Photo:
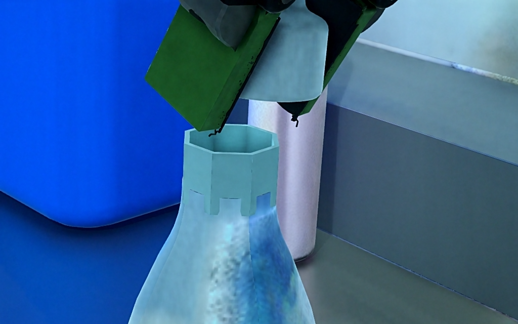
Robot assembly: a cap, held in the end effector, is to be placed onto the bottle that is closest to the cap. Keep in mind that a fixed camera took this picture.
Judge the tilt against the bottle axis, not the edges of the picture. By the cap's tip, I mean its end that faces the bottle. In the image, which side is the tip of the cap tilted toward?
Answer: Left
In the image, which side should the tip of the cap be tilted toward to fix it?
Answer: Right
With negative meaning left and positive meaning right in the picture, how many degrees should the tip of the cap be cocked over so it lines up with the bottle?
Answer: 3°
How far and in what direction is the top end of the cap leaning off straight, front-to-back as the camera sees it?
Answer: 5° away from the camera
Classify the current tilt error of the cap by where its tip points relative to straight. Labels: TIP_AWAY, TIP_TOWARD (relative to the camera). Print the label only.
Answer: TIP_TOWARD
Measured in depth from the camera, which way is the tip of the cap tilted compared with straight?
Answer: Toward the camera
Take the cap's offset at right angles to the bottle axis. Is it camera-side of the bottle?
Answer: Yes.
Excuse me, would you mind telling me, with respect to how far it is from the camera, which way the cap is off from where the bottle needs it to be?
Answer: Too near the camera
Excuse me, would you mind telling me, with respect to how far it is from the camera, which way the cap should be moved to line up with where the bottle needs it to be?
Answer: Farther from the camera
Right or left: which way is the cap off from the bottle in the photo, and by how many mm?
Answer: Right, 6.7 mm
